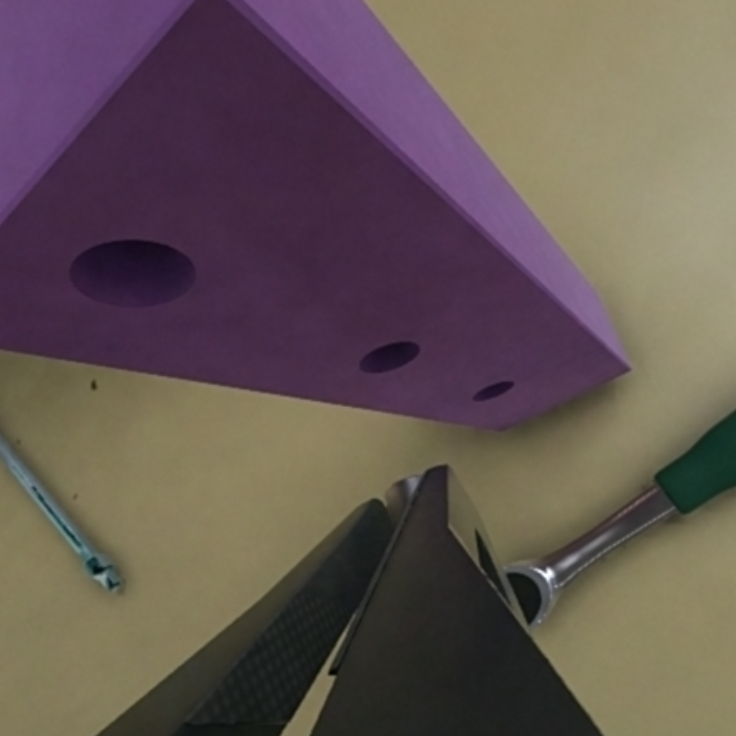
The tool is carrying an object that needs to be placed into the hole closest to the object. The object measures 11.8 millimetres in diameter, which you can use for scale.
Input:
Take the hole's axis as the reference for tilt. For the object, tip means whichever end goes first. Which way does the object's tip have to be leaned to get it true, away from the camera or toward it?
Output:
Toward
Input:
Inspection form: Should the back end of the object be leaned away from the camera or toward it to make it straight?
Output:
The back end should be leaned 9.7° away from the camera.
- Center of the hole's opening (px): (389,358)
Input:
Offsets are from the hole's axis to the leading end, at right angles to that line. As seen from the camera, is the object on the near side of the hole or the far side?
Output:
far
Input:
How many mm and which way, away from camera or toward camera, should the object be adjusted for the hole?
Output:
3.5 mm toward the camera.
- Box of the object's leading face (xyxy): [383, 472, 439, 498]
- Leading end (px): (411,485)
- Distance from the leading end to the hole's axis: 5.5 mm
